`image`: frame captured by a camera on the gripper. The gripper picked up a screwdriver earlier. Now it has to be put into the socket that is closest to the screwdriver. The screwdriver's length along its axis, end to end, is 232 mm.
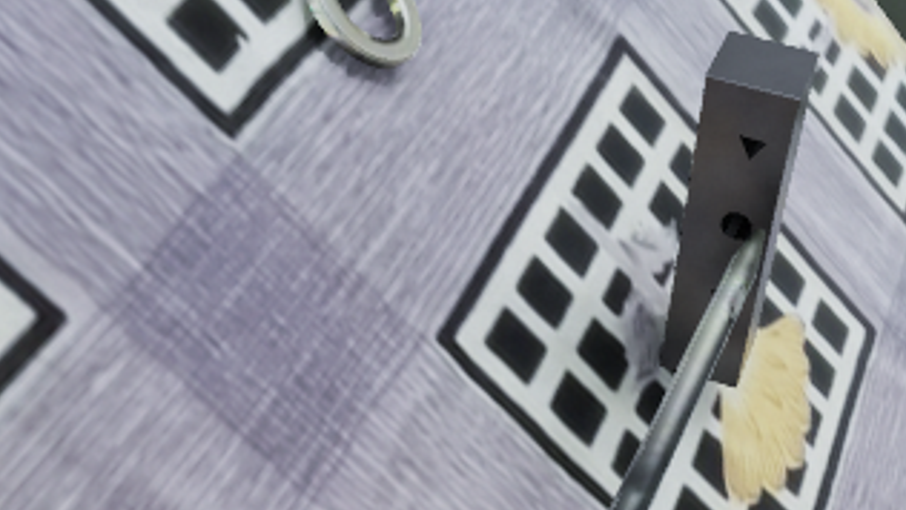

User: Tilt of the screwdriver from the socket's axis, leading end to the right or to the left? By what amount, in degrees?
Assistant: Right, 3 degrees

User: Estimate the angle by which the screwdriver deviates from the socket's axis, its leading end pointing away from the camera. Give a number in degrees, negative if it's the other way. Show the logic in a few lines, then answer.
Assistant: Leading end at (760, 232)
50 mm back along its center line: (699, 353)
If it were straight, that would be at (702, 376)
The difference has a component of 19.7 px nearer to the camera
At about 3.71 px/mm, that's 19.7 / 3.71 = 5.3 mm
Its back end leans asin(5.3 / 50) = 6° that way, so its leading end points further from the camera
Final answer: +6

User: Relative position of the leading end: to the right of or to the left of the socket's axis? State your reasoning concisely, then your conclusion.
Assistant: Leading end at (760, 232), socket at (736, 226)
Gap along the axis ≈ 0.7 mm
Pushed straight in, it lands at (760, 231)
Its miss has a component of 24.4 px to the right
Scale that way ≈ 4.48 px/mm
Offset = 24.4 / 4.48 = 5.4 mm
Final answer: Right
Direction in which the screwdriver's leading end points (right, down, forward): [0.30, -0.59, 0.75]
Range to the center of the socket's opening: 32.0 cm
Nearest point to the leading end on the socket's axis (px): (735, 227)
